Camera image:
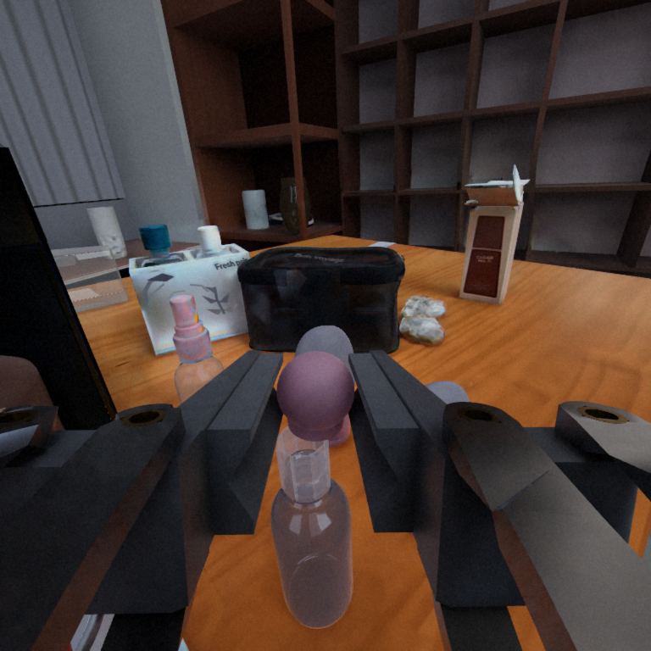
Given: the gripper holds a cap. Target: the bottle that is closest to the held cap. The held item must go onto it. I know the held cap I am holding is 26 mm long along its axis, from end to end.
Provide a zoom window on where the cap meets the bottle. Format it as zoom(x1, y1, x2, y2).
zoom(240, 340, 390, 490)
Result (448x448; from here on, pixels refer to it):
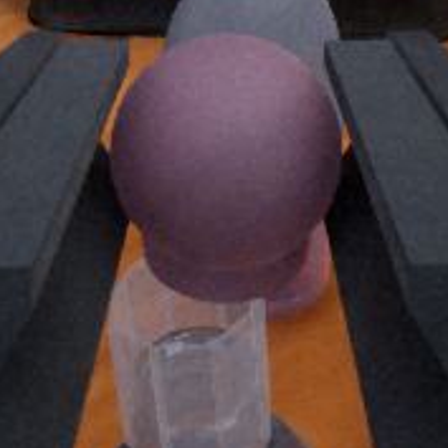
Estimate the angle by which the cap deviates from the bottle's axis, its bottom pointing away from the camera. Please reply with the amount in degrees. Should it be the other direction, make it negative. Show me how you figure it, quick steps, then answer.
Bottom at (226, 243)
20 mm back along its center line: (226, 95)
If it were straight, that would be at (214, 96)
The difference has a component of 0.5 px further from the camera
At about 5.2 px/mm, that's 0.5 / 5.2 = 0.1 mm
Its rear end leans asin(0.1 / 20) = 0° that way
Answer: 0
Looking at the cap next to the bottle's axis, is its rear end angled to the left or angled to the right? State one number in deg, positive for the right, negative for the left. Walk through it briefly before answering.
Bottom at (226, 243)
20 mm back along its center line: (226, 95)
If it were straight, that would be at (214, 96)
The difference has a component of 12.5 px to the right
At about 9.39 px/mm, that's 12.5 / 9.39 = 1.3 mm
Its rear end leans asin(1.3 / 20) = 4° that way, so its bottom points to the left
Answer: +4
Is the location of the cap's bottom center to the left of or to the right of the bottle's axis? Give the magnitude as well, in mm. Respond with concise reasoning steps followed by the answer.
Bottom at (226, 243), bottle at (186, 293)
Gap along the axis ≈ 4.5 mm
Pushed straight on, it lands at (229, 273)
Its miss has a component of 44.8 px to the right
Scale that way ≈ 8.66 px/mm
Offset = 44.8 / 8.66 = 5.2 mm
Answer: Right, 5.2 mm
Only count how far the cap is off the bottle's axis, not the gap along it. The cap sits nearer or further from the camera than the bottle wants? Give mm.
Further, 2.4 mm.
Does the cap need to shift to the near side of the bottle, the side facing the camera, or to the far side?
near
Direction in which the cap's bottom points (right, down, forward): [-0.01, 0.91, 0.41]
